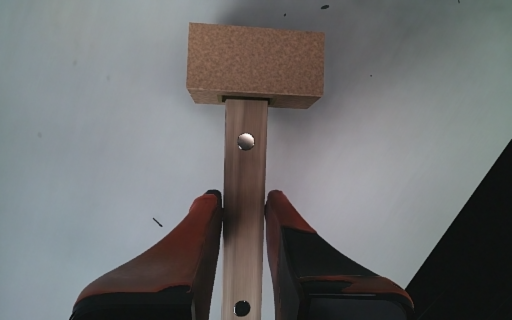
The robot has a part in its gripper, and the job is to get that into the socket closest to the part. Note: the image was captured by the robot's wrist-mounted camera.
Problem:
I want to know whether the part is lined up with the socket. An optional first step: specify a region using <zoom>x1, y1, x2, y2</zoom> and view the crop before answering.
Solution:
<zoom>140, 0, 360, 220</zoom>
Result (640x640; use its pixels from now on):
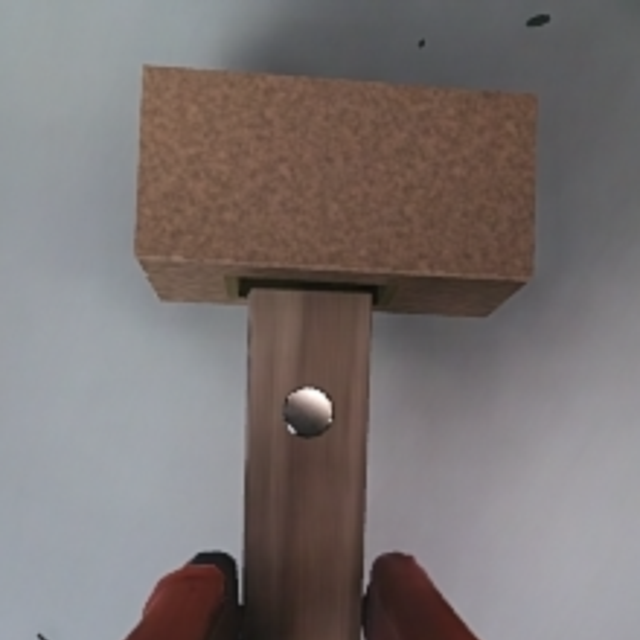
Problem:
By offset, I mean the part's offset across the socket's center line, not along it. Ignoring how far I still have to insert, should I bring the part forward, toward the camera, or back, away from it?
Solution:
I should bring it back.
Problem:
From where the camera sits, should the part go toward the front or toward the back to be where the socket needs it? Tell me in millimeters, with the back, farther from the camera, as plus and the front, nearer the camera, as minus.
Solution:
+3.4 mm
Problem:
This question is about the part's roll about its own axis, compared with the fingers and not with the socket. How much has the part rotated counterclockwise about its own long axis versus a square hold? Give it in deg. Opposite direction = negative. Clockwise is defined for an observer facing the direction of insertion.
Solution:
-7
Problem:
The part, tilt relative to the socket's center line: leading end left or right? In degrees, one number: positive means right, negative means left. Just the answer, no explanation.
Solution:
0
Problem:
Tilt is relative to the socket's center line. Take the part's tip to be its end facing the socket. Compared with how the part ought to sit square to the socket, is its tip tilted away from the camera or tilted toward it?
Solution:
Toward it
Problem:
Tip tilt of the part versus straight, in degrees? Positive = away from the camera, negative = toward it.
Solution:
-7°
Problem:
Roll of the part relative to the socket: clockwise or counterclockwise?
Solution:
Clockwise
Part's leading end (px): (309, 292)
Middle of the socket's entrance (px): (310, 291)
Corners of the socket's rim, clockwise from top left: (235, 277), (388, 285), (377, 304), (238, 297)
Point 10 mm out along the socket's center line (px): (308, 356)
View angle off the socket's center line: 75 degrees
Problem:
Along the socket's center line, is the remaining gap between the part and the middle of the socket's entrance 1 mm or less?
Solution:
Yes
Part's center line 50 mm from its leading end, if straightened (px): (297, 631)
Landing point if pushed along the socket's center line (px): (309, 285)
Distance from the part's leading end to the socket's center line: 3.4 mm
